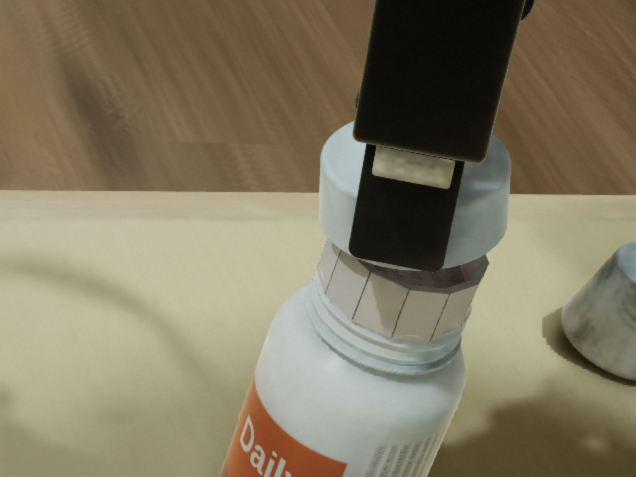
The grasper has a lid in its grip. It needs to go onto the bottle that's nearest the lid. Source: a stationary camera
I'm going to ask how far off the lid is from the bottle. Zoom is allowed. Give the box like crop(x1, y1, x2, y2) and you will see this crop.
crop(276, 70, 636, 430)
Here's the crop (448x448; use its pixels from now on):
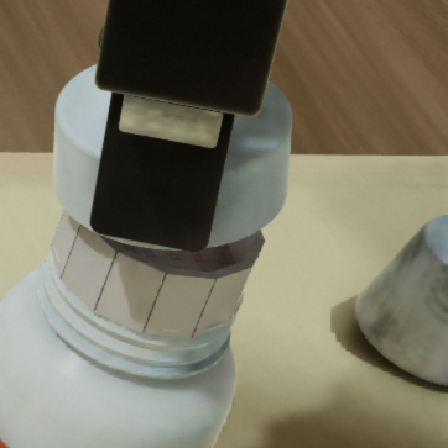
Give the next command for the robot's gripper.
Tilt the lid's rear end 15° right, pivoting on its bottom. Move the lid 1.9 mm right. Then guide it straight on.
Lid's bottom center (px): (170, 184)
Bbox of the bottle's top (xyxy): [72, 152, 264, 278]
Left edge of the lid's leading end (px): (56, 168)
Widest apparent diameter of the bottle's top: 199 px
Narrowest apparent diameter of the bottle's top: 109 px
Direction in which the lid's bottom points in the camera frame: [-0.01, 0.83, 0.55]
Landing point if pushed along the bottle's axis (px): (159, 212)
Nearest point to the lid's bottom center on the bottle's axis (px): (180, 186)
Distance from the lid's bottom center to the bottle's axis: 2.1 mm
